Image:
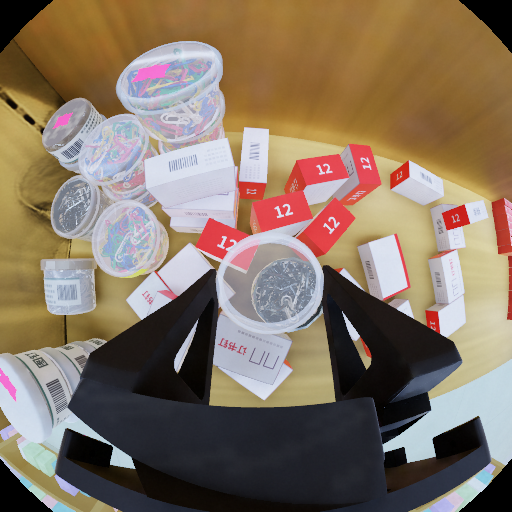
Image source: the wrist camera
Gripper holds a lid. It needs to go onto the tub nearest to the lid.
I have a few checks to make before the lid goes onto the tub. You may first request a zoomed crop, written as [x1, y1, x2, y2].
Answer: [180, 200, 370, 390]
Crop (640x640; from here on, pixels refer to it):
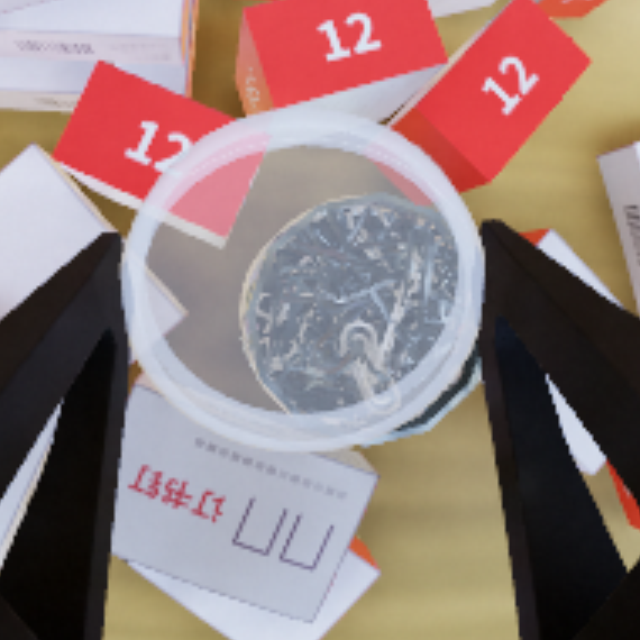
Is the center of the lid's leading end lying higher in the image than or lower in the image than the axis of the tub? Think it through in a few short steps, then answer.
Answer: Leading end at [302, 282], tub at [375, 320]
Gap along the axis ≈ 24.1 mm
Pushed straight on, it lands at [287, 281]
Its miss has a component of 40.0 px up in the image
Scale that way ≈ 5.23 px/mm
Offset = 40.0 / 5.23 = 7.6 mm
=> higher
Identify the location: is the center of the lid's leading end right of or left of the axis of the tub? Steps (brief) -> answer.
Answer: Leading end at [302, 282], tub at [375, 320]
Gap along the axis ≈ 24.1 mm
Pushed straight on, it lands at [287, 281]
Its miss has a component of 88.0 px left
Scale that way ≈ 5.18 px/mm
Offset = 88.0 / 5.18 = 17.0 mm
=> left
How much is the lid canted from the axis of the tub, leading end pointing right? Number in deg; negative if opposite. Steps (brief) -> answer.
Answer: Leading end at [302, 282]
10 mm back along its center line: [303, 309]
If it were straight, that would be at [310, 282]
The difference has a component of 6.0 px left
At about 6.84 px/mm, that's 6.0 / 6.84 = 0.9 mm
Its tail end leans asin(0.9 / 10) = 5° that way, so its leading end points right
=> 5
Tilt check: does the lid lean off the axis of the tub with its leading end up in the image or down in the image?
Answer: up
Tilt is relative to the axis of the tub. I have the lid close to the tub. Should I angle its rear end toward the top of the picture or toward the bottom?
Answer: Top
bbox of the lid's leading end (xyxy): [128, 109, 474, 426]
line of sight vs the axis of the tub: 13°
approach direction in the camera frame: [-0.06, 0.12, 0.99]
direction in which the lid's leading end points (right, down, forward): [0.04, -0.29, 0.96]
